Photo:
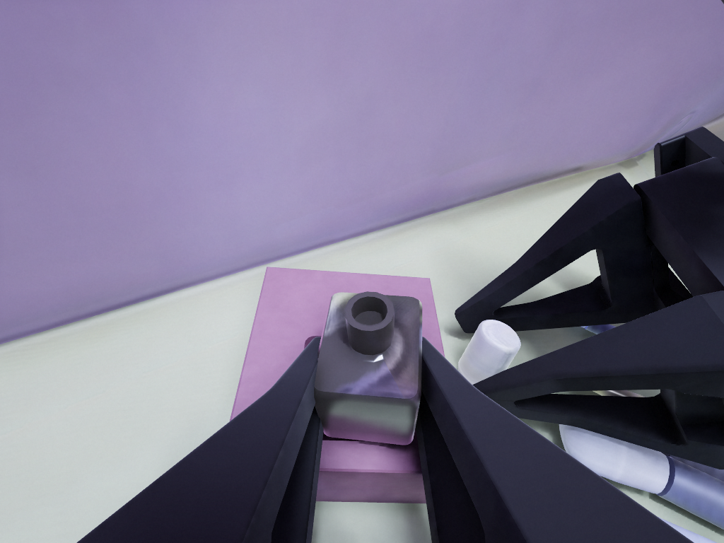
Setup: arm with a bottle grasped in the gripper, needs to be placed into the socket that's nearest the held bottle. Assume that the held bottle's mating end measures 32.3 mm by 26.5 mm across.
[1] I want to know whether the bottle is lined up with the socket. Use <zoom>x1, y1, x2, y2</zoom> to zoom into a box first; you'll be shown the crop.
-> <zoom>230, 230, 510, 510</zoom>
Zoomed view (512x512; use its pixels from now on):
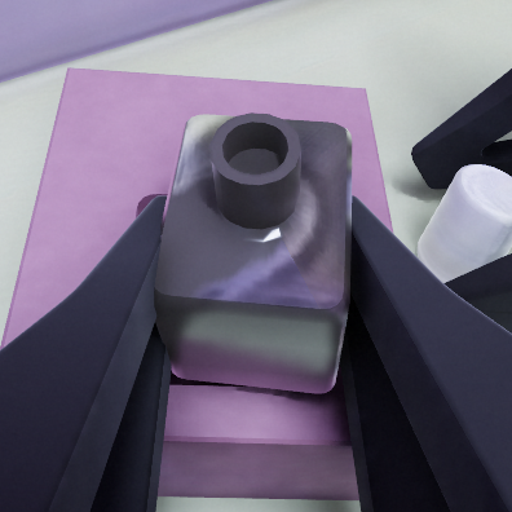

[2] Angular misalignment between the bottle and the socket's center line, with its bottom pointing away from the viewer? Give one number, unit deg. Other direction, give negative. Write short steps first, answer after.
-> If it were straight, the bottle would be seen about 29° from end-on
It's seen about 26° from end-on
Its top leans 29 - 26 = 3° toward the viewer, so its bottom points away from the viewer
Final answer: 3

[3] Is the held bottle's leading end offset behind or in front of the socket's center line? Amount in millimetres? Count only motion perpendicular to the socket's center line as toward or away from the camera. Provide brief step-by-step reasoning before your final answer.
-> Bottom at (260, 294), socket at (216, 281)
Gap along the axis ≈ 3.1 mm
Pushed straight in, it lands at (258, 303)
Its miss has a component of 11.6 px toward the viewer
Scale that way ≈ 5.21 px/mm
Offset = 11.6 / 5.21 = 2.2 mm
Final answer: In front, 2.2 mm

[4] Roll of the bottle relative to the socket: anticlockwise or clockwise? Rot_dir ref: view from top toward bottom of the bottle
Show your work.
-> Across its bottom, its midline runs from (185, 286) to (337, 302)
Matched to the socket, that would run from (184, 294) to (337, 293)
So it's rolled about 7° clockwise
Final answer: Clockwise

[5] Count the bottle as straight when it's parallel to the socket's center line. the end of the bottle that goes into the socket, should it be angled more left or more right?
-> left

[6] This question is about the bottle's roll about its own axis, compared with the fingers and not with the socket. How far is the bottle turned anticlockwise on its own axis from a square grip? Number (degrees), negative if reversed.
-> -7
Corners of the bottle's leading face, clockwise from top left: (199, 207), (339, 220), (335, 400), (168, 380)
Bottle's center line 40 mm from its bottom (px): (265, 153)
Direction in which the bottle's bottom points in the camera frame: [0.00, 0.68, 0.73]
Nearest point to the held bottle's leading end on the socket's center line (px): (217, 272)
